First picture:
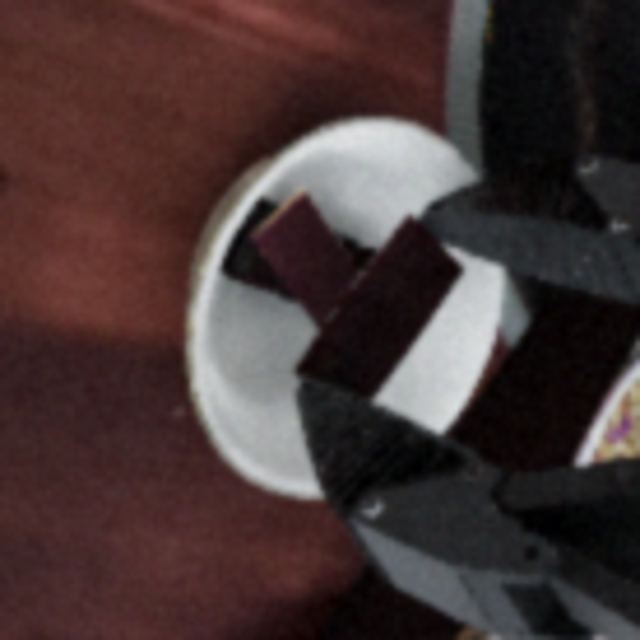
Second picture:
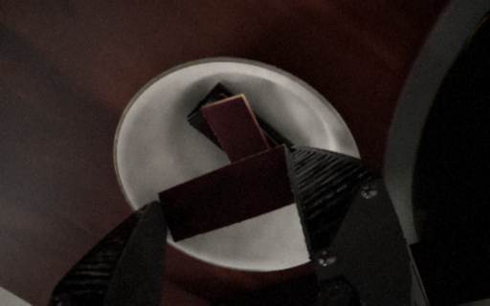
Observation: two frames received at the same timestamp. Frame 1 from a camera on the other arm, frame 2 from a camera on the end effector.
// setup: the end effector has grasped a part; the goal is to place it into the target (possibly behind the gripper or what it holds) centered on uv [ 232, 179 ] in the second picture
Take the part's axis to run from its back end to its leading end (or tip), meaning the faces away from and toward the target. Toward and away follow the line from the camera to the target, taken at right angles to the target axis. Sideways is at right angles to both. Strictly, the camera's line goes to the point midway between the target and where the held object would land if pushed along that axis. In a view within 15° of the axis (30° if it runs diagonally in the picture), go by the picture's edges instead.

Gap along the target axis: 10.5 mm
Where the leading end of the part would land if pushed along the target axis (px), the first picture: [360, 306]
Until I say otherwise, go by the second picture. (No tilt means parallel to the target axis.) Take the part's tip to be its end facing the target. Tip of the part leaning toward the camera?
No
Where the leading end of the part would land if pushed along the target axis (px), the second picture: [234, 180]
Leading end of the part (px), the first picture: [379, 318]
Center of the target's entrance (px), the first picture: [357, 306]
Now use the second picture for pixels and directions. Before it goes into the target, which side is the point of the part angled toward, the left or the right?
It's angled toward the right.
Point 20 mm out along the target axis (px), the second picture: [222, 208]
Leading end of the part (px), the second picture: [229, 195]
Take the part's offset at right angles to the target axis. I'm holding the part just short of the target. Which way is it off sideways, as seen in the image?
Right.
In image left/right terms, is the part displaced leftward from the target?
No
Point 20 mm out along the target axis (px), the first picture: [395, 329]
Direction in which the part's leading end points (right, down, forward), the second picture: [0.19, -0.06, 0.98]
